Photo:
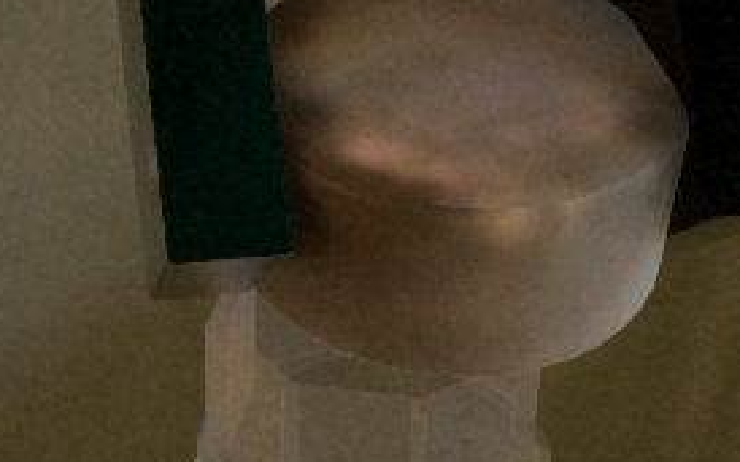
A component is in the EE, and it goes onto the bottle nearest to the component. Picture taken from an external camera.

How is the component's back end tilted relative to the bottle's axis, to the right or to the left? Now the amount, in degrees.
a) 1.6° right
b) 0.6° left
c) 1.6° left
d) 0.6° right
a
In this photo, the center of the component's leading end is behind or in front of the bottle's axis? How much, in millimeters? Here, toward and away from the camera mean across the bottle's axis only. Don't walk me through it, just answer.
3.7 mm behind
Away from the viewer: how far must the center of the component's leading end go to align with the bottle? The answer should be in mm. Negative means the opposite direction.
-3.7
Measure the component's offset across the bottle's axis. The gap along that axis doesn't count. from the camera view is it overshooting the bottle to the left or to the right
to the right
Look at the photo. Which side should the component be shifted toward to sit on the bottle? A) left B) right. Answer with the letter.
A
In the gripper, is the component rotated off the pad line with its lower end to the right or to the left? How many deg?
0.2° right
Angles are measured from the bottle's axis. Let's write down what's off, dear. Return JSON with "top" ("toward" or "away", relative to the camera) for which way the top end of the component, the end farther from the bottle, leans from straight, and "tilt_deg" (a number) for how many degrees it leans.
{"top": "toward", "tilt_deg": 10.1}
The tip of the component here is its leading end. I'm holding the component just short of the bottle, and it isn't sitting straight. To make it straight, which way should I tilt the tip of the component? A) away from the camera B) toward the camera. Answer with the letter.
B
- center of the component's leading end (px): (440, 239)
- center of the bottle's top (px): (378, 311)
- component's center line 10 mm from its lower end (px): (453, 117)
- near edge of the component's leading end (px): (435, 389)
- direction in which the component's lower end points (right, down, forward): [0.00, 0.80, 0.60]
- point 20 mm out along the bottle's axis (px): (389, 29)
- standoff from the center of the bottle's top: 3.6 mm
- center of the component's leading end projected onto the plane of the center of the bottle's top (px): (438, 286)
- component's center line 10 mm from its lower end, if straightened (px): (448, 103)
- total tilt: 10.3°
